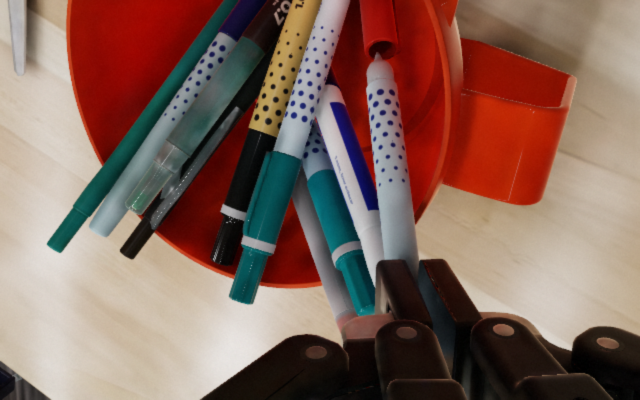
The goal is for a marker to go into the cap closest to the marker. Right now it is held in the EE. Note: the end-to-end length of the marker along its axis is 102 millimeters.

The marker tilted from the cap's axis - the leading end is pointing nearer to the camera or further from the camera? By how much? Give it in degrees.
Further, 0.3°

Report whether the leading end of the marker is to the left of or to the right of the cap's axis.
Left

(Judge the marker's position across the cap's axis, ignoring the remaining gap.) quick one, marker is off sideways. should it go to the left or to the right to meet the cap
to the right

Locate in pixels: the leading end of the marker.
[377, 52]

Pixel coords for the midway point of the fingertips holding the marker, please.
[407, 290]

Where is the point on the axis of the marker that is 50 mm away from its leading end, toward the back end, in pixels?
[392, 181]

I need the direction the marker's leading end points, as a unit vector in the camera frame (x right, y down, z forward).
[-0.05, -0.88, 0.48]

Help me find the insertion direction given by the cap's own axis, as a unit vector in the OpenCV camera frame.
[-0.05, -0.88, 0.47]

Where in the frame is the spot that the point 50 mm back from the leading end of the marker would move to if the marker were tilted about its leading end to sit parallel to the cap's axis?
[392, 182]

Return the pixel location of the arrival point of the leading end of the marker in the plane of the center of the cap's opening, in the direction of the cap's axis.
[377, 50]

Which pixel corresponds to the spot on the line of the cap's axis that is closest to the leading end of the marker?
[382, 52]
